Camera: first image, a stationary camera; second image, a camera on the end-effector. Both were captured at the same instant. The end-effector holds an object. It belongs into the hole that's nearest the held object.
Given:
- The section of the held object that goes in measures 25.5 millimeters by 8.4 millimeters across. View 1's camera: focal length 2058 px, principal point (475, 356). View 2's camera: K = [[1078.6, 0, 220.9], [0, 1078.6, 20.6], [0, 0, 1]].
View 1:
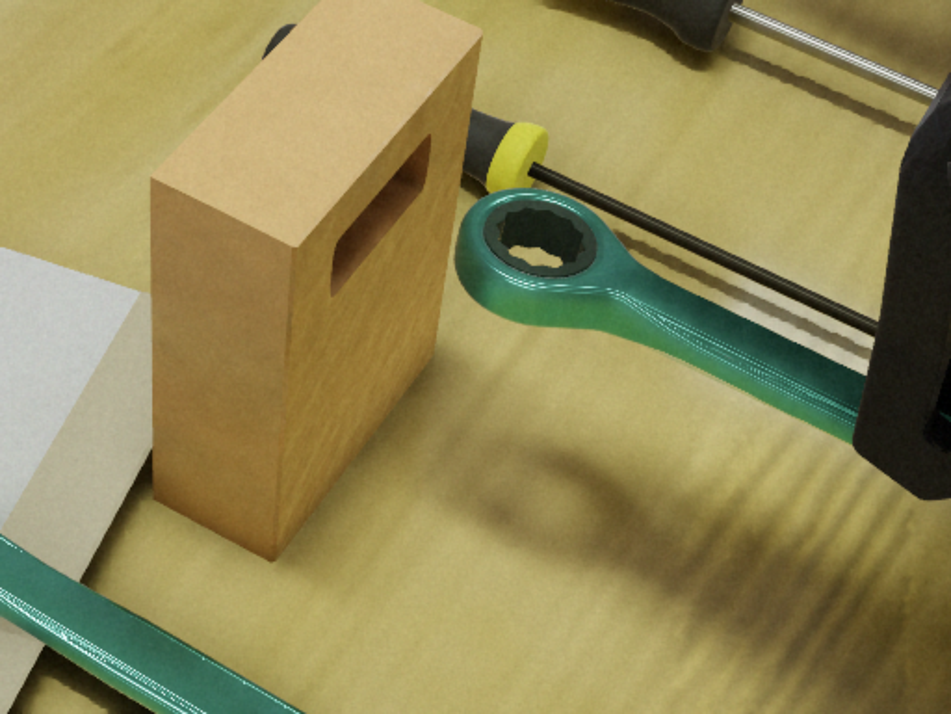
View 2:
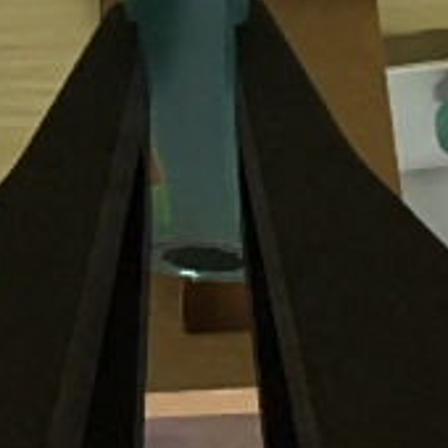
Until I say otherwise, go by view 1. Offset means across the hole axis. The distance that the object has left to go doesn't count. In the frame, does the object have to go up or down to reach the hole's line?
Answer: It has to go down in the frame.
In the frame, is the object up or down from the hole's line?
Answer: It's up from the line in the frame.
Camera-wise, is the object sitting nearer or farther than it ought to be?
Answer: farther
